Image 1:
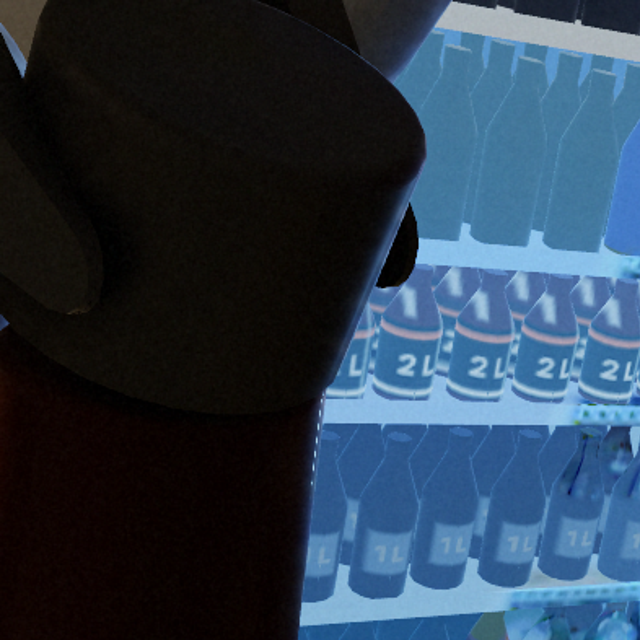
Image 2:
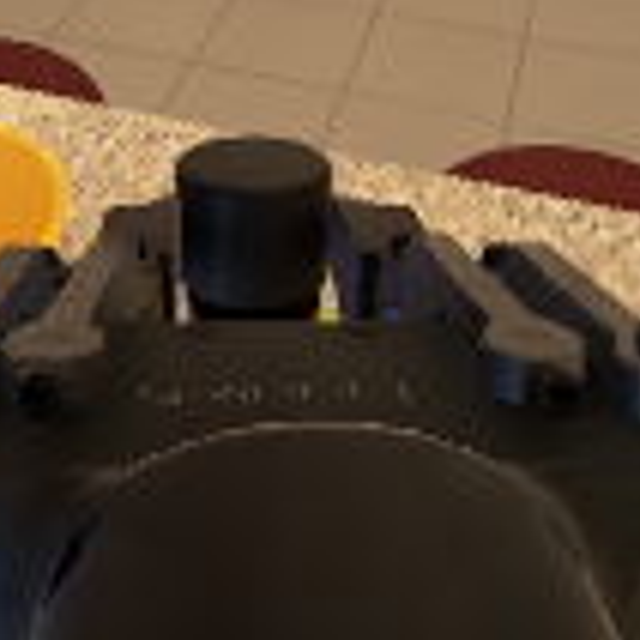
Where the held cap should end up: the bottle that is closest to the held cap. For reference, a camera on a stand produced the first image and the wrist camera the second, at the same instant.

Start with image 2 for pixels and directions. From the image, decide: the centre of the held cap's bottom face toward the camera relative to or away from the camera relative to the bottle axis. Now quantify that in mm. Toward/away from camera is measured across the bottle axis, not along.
1 mm toward

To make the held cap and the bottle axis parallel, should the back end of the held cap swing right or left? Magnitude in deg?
1° right

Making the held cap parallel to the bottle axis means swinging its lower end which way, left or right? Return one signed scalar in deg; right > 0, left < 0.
-1

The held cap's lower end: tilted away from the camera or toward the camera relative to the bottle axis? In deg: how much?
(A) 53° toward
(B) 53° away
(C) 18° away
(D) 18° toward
D

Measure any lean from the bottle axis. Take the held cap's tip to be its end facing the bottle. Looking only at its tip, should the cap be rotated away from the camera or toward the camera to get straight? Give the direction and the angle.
Away from the camera, 18°
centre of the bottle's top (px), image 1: (167, 354)
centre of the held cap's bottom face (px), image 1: (172, 302)
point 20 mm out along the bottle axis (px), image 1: (188, 137)
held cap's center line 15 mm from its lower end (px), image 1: (218, 162)
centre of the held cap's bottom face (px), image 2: (252, 271)
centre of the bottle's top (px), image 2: (253, 285)
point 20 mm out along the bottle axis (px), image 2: (256, 212)
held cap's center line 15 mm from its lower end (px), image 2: (253, 202)
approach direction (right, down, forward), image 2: [0.00, 0.84, 0.54]
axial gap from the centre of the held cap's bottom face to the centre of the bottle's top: 5 mm
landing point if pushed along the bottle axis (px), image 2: (251, 288)
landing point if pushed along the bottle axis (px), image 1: (167, 351)
